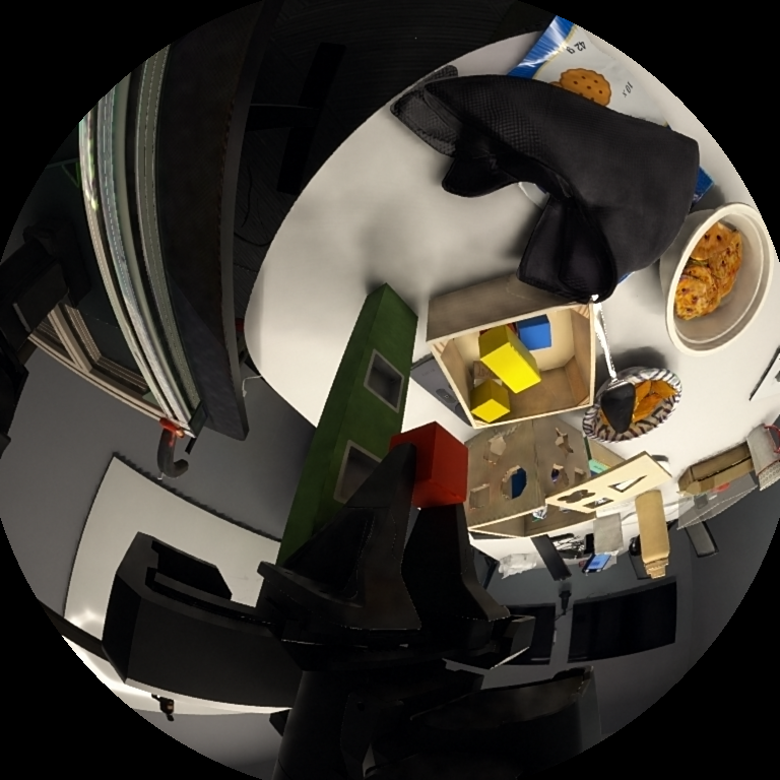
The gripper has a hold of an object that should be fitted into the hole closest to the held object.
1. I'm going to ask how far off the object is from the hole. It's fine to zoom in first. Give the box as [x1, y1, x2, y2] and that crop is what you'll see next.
[280, 380, 480, 580]
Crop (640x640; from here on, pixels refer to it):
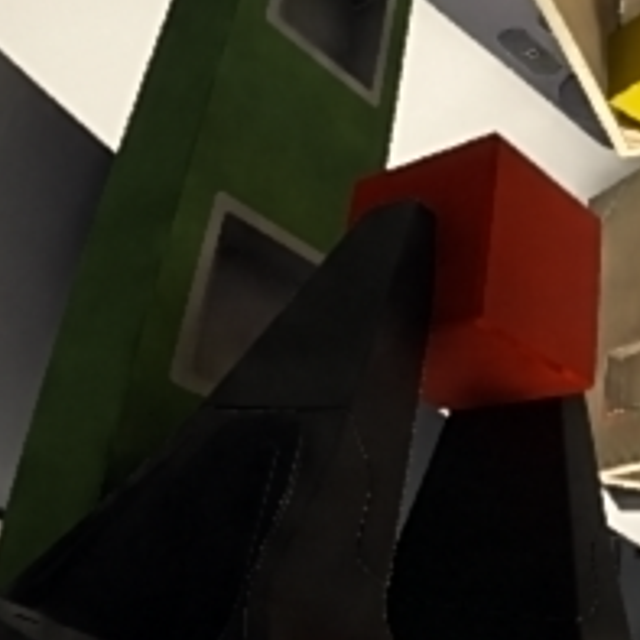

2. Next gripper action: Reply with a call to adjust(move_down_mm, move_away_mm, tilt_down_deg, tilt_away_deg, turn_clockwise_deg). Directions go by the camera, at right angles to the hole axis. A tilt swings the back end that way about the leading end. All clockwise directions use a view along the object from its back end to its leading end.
adjust(-0.1, -1.7, 2, 2, -2)

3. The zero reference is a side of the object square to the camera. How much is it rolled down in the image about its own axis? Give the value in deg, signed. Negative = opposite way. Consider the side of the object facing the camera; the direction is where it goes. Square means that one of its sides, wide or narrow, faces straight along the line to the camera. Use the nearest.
-31.5

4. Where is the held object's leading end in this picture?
(399, 299)

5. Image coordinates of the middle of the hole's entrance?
(268, 320)

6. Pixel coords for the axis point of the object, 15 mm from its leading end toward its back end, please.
(478, 280)

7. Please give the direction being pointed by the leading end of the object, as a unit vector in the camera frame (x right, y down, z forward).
[-0.71, 0.35, 0.61]

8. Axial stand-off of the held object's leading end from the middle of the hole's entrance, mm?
27.3 mm

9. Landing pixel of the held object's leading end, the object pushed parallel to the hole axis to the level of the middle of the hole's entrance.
(276, 320)
